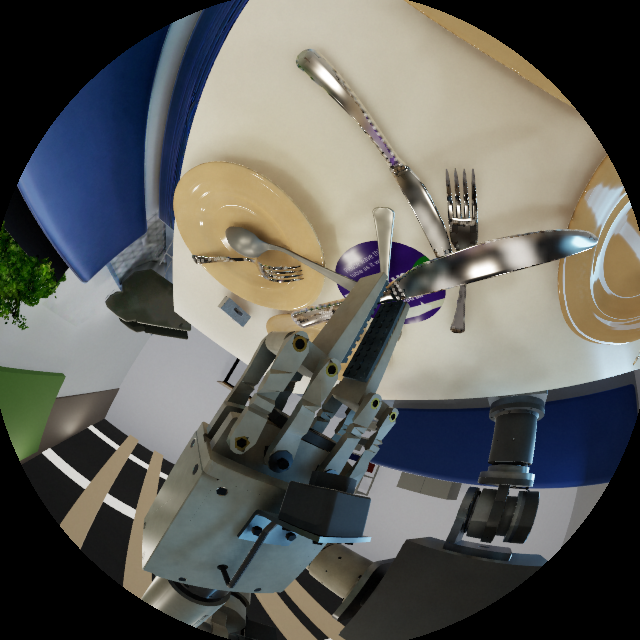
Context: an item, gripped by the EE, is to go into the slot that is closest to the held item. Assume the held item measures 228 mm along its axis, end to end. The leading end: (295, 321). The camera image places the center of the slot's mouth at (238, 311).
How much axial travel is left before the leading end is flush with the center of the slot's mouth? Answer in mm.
Can't tell exactly when looking along the axis: roughly 222 to 266 mm. A side view would help.
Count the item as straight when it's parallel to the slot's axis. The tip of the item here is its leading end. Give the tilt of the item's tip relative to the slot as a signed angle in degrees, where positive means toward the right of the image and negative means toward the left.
-6°
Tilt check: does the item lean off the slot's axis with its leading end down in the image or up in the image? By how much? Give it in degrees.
16° down
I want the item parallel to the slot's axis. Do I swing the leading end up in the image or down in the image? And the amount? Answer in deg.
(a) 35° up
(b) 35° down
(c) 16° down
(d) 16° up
d
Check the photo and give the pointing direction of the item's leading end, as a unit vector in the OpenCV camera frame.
[-0.61, 0.16, 0.77]
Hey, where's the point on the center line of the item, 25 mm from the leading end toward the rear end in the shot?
(310, 316)
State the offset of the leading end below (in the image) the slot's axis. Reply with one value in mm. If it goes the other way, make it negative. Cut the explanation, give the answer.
-11.6
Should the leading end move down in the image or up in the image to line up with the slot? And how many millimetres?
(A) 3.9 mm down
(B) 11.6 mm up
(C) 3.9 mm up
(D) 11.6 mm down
D
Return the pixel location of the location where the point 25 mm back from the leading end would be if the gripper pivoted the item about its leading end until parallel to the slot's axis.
(308, 324)
